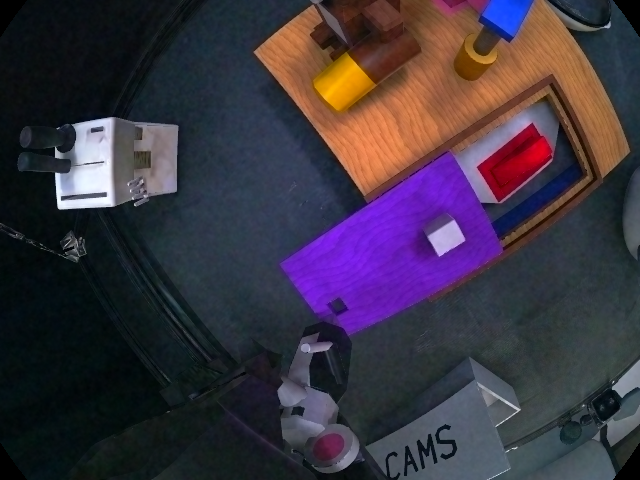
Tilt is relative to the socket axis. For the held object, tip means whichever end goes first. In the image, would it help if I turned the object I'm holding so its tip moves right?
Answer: Yes
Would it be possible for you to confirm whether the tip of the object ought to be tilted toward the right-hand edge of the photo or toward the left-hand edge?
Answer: It ought to be tilted toward the right-hand edge.
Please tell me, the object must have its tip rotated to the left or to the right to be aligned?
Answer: To the right.
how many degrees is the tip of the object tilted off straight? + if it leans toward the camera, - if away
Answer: -2.1°
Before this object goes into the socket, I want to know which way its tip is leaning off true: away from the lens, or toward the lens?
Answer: Away from the lens
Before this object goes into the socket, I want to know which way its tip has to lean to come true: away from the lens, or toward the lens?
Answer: Toward the lens
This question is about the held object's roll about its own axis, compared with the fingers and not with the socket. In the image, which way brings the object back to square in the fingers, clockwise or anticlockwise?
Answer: anticlockwise
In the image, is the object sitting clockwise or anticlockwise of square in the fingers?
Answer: clockwise
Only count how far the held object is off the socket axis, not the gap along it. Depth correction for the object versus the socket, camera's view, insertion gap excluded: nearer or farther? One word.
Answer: farther
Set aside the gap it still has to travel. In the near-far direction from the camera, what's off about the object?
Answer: It's too near the camera.
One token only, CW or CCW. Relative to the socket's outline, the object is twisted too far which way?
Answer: CW
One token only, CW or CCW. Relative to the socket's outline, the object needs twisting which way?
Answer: CCW
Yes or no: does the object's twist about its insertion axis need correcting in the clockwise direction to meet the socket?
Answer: No
